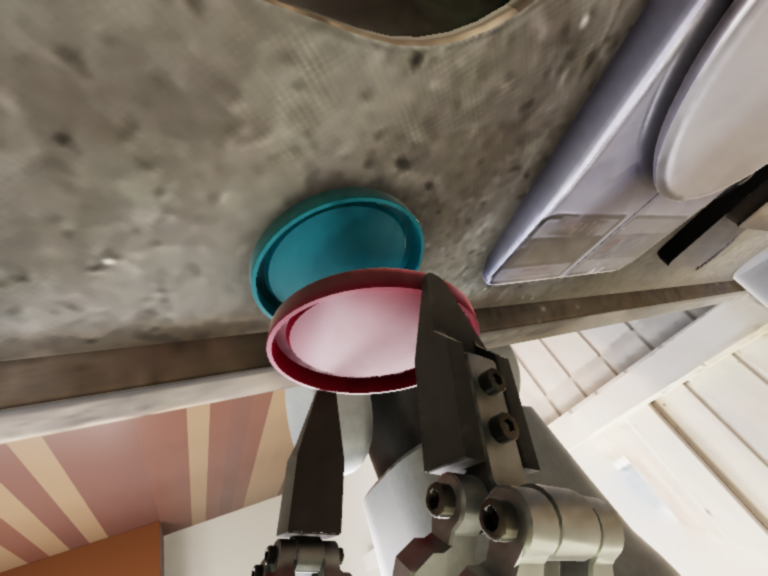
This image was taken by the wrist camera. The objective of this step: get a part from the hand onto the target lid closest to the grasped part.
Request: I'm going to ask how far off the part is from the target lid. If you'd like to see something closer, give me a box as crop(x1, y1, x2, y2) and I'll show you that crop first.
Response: crop(110, 90, 530, 510)
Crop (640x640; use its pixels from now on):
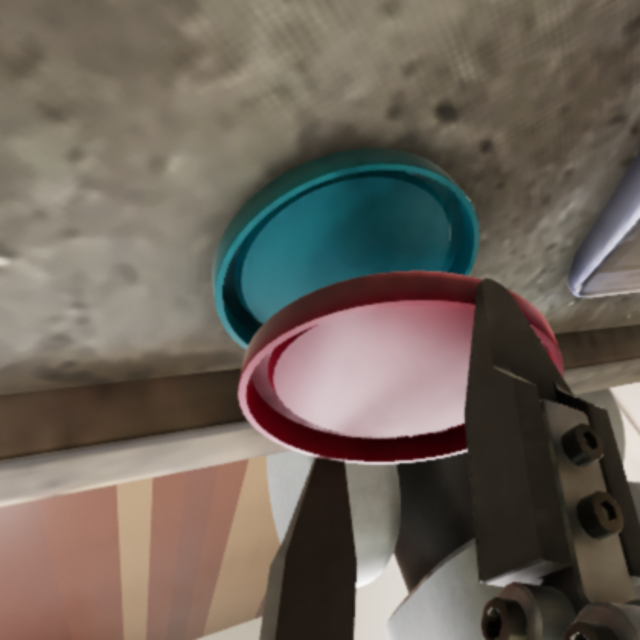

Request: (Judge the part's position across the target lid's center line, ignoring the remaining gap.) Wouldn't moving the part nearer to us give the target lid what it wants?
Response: Yes

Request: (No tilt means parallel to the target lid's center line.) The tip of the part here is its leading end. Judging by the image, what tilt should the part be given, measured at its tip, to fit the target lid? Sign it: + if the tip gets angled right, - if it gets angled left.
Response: -17°

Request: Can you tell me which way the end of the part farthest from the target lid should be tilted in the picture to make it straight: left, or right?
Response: Right

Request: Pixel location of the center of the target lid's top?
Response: x=358, y=280

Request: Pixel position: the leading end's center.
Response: x=402, y=370

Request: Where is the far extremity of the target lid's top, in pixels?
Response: x=389, y=347

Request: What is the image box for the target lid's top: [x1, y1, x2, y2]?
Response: [214, 162, 480, 366]

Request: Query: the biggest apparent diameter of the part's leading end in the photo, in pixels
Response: 310 px

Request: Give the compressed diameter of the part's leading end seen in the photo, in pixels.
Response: 167 px

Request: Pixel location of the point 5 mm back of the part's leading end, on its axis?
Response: x=403, y=387

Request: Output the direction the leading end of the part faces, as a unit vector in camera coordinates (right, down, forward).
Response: [-0.09, -0.78, 0.62]

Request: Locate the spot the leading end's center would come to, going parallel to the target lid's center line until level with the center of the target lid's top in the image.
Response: x=361, y=283

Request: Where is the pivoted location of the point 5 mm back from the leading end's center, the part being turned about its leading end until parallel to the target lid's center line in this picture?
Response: x=409, y=385
